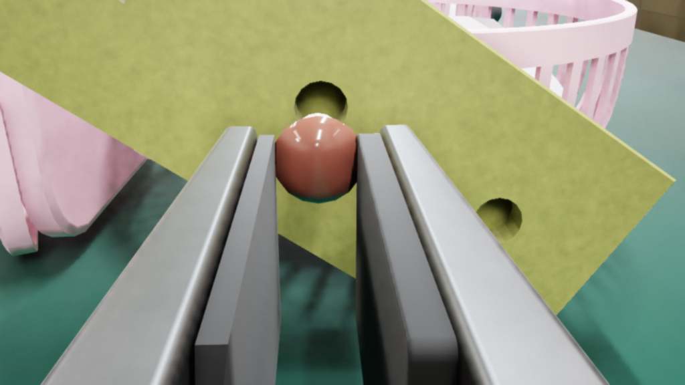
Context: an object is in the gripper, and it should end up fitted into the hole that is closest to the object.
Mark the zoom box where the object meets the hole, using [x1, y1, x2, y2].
[180, 0, 400, 220]
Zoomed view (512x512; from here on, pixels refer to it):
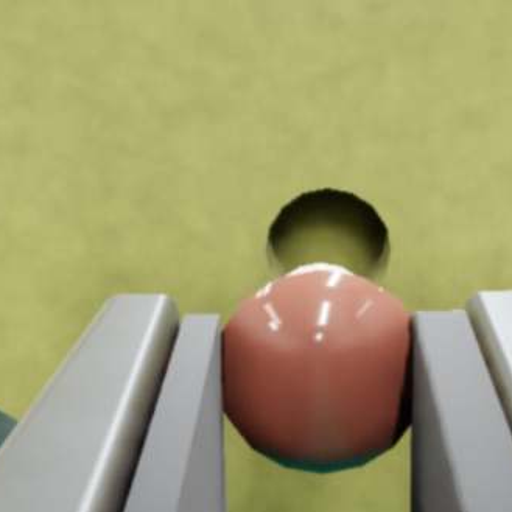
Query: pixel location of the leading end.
(320,313)
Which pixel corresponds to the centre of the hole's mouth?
(328,250)
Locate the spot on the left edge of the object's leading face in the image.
(267,314)
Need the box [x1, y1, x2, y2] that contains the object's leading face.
[267, 262, 374, 363]
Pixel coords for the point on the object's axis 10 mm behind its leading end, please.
(322,378)
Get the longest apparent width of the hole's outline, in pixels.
125 px
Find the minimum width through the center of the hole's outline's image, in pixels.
120 px
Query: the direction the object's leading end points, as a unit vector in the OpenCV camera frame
[-0.04, -0.45, 0.89]
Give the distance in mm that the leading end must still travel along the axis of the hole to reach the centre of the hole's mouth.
Hard to tell when looking along the axis: roughly 17 to 30 mm. A side view would settle it.
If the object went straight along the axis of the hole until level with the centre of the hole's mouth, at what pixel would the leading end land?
(321,217)
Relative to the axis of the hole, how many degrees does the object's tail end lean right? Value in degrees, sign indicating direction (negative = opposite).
0
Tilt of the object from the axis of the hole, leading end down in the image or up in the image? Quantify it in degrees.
Up, 6 deg
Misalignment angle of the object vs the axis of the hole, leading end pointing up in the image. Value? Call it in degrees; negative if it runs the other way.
+6
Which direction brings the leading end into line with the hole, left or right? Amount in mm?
Right, 1 mm
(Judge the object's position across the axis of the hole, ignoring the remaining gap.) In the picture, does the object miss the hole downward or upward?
It misses upward in the picture.
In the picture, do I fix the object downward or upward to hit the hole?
Fix it downward in the picture.
